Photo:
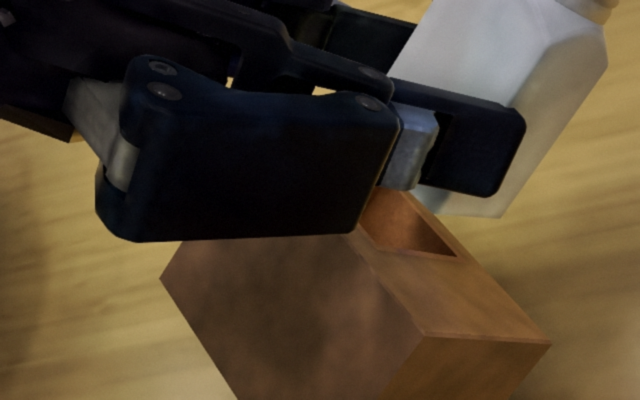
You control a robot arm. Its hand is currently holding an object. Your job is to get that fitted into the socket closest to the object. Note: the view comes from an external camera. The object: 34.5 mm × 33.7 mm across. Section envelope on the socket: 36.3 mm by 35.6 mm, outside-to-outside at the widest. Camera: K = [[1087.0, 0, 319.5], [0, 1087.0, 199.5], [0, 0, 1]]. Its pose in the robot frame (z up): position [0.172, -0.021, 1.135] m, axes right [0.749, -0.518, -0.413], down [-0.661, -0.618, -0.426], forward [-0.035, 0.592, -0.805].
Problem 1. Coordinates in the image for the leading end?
x=425, y=178
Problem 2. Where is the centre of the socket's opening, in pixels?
x=382, y=209
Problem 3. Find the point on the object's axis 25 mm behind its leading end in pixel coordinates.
x=476, y=101
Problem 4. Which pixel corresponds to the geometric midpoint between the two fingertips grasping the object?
x=478, y=115
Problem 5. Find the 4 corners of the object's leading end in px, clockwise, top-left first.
x=347, y=135, x=418, y=146, x=500, y=220, x=433, y=215
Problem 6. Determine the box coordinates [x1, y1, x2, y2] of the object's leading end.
[347, 135, 500, 220]
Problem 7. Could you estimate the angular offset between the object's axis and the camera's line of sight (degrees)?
74
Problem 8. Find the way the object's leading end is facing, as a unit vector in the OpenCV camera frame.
[-0.50, 0.79, 0.35]
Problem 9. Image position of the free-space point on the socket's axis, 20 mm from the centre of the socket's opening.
x=422, y=152
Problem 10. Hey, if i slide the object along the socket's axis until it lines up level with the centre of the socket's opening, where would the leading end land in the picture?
x=391, y=225
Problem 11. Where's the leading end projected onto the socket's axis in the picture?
x=414, y=162
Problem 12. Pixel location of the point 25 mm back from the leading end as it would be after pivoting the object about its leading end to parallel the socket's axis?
x=479, y=102
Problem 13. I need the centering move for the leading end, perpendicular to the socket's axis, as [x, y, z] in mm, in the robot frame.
[1.2, 7.9, -2.7]
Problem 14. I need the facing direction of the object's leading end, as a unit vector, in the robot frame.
[-0.91, -0.03, -0.41]
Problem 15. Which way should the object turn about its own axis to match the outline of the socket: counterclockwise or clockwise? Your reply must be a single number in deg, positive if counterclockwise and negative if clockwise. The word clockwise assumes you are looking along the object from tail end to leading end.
-6
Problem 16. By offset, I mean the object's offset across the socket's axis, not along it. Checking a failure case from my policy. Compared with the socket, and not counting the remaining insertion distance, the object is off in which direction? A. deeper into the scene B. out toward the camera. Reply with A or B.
B
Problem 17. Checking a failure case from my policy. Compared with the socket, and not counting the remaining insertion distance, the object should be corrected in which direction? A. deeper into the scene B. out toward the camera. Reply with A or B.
A
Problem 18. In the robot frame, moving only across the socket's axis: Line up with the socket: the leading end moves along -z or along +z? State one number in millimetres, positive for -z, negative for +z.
2.7
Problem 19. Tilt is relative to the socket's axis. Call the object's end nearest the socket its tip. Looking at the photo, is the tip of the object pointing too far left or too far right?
It's pointing too far right.
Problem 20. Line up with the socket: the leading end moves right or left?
Left
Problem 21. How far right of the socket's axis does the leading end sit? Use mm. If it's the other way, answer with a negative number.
4.7
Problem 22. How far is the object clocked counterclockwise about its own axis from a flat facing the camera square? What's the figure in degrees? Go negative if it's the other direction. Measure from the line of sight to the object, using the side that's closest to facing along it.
-29
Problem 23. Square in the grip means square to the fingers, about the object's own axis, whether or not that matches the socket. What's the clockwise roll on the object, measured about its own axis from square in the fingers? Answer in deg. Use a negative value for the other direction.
-27
